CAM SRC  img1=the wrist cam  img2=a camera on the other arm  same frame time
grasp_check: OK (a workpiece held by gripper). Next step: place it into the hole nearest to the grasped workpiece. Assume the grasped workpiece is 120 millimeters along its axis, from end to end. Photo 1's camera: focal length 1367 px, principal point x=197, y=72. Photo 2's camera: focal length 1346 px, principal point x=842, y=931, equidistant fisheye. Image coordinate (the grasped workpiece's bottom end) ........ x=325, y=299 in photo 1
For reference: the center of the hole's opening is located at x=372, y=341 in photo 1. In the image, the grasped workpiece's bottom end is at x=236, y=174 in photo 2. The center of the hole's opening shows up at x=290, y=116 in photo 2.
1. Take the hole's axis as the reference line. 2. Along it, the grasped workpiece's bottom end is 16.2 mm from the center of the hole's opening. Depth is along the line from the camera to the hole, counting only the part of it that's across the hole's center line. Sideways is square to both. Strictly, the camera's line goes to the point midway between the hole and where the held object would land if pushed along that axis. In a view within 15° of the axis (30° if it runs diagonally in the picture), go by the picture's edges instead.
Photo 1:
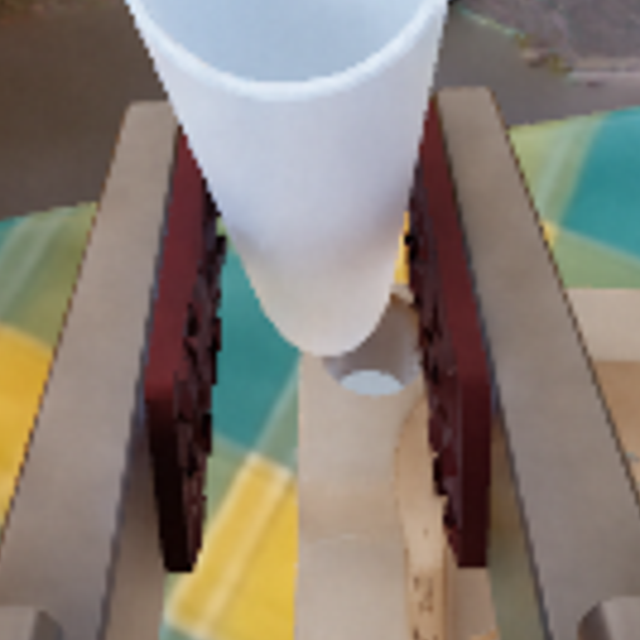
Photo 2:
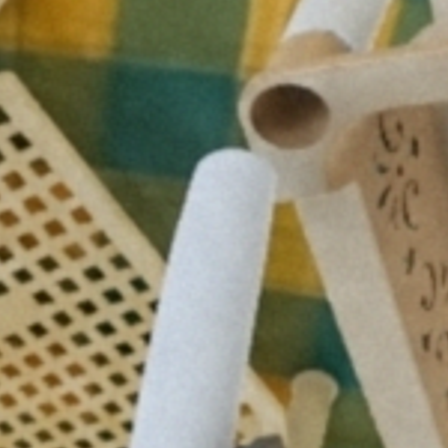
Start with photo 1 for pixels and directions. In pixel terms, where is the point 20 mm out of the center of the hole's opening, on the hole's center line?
x=376, y=286
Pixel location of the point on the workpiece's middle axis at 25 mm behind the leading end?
x=321, y=265
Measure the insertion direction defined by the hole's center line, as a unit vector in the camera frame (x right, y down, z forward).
[0.09, 0.53, 0.84]
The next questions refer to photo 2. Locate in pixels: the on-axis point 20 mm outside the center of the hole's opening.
x=264, y=178
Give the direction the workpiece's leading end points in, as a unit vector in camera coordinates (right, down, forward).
[-0.02, -0.99, 0.13]
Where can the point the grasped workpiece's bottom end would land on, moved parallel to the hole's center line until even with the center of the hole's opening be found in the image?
x=258, y=124
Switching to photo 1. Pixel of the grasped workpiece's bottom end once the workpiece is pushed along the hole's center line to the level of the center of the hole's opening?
x=326, y=343
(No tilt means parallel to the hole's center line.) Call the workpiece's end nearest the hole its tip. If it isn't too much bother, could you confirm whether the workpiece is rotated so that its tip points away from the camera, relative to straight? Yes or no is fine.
Yes
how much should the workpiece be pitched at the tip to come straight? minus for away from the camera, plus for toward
+14°
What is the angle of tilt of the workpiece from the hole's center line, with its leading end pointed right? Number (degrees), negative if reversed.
0
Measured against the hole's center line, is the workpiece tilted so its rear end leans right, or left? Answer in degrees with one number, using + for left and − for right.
0
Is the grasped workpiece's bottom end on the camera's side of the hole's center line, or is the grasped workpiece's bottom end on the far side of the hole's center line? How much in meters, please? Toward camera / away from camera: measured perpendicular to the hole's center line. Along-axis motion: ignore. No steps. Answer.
0.0006 m to the camera's side
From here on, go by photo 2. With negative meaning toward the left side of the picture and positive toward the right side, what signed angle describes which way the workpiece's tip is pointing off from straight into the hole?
-8°
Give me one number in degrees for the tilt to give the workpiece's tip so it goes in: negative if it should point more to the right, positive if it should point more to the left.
-8°
